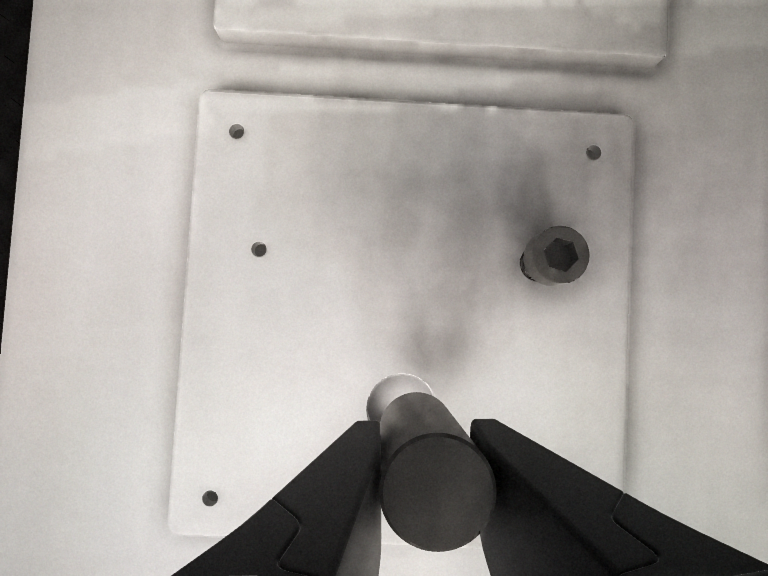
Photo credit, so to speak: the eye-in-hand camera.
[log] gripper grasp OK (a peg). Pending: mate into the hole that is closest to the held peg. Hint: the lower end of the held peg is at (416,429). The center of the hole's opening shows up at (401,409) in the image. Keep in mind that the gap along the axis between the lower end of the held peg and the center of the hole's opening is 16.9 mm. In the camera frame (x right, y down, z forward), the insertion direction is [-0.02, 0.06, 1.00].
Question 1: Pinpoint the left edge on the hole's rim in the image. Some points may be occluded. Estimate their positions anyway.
(366,409)

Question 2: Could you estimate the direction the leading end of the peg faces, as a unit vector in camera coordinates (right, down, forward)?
[-0.01, 0.06, 1.00]

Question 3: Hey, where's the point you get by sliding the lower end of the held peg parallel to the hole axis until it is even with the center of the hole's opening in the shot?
(411,417)

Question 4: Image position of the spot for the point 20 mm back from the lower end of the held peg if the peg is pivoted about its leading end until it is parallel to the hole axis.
(424,447)

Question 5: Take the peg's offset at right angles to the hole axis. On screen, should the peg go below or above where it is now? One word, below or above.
above

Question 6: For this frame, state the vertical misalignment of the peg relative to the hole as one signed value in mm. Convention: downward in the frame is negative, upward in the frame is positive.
-2.0 mm

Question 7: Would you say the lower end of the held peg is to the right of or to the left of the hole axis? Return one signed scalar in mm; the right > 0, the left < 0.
2.3

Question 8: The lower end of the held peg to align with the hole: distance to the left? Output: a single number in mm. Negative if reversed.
2.3
